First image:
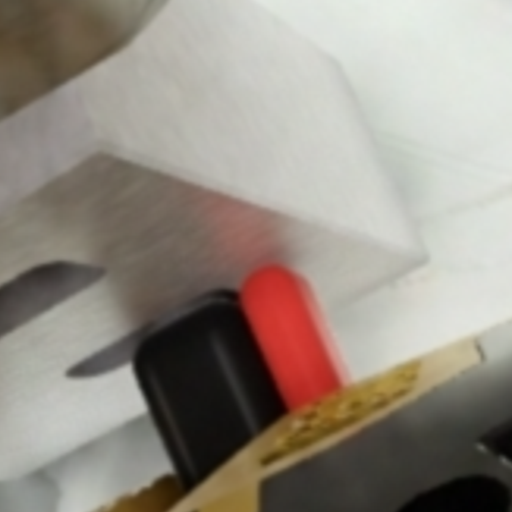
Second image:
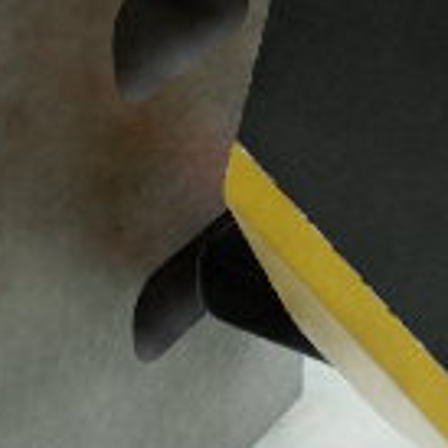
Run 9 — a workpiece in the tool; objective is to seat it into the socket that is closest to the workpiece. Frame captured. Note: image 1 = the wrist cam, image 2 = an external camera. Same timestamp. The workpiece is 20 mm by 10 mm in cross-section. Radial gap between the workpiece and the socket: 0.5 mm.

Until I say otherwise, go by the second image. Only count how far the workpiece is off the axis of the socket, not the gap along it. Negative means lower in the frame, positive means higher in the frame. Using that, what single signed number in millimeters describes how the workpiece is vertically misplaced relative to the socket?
+6.0 mm
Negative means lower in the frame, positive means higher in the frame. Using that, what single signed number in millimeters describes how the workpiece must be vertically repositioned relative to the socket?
-6.0 mm
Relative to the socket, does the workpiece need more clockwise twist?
No.
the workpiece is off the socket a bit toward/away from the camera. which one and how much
away, 5.1 mm
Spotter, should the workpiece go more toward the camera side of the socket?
Yes
